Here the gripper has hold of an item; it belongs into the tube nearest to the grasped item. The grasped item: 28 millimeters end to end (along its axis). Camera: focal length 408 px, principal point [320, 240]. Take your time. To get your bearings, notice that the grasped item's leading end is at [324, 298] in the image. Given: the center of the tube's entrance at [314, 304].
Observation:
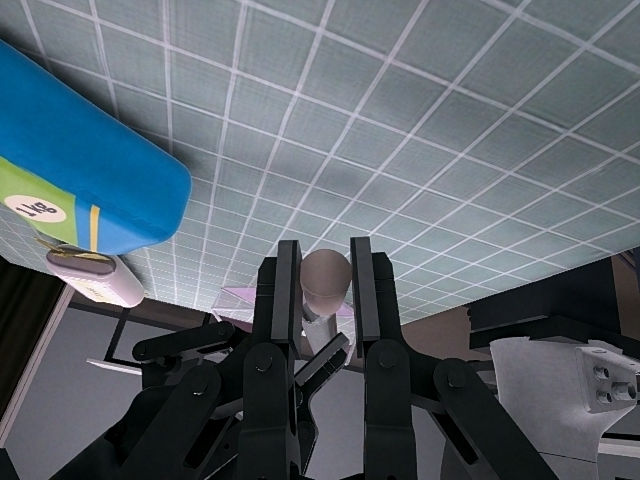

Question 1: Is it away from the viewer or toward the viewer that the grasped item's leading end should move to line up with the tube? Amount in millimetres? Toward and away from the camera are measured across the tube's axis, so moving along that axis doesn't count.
away, 4.4 mm
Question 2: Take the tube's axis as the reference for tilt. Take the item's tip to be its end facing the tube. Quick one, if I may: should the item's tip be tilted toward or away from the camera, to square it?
Away
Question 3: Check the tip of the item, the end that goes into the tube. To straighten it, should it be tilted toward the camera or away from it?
Away from it
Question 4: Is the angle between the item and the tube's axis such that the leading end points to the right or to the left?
left
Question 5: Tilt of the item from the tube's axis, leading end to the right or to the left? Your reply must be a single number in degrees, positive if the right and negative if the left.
-4
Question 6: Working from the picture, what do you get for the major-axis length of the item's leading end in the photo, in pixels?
37 px
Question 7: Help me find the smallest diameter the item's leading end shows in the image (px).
35 px
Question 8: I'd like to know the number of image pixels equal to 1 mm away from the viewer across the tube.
2.1
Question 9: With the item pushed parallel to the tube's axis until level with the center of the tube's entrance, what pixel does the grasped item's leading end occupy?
[326, 311]
